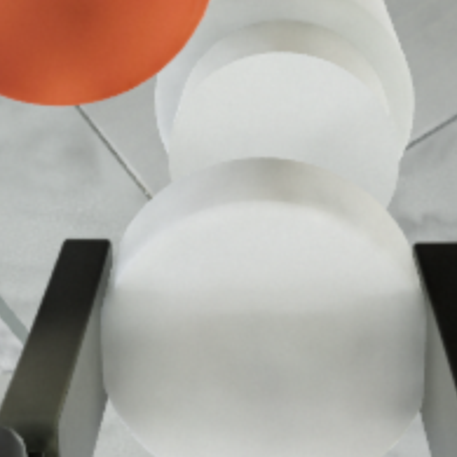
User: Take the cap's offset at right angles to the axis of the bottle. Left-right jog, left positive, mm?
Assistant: -2.4 mm
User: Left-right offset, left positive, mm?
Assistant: 2.4 mm
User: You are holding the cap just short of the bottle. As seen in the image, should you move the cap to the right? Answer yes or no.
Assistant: Yes
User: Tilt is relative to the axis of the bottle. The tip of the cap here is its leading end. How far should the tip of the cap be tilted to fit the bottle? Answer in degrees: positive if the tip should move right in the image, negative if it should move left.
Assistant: +2°
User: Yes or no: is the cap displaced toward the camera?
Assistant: No
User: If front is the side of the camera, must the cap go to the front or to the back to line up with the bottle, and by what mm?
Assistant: To the front, 10.2 mm.
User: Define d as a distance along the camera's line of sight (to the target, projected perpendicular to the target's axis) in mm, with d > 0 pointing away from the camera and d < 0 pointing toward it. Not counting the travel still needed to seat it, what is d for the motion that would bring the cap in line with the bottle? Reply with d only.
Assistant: -10.2
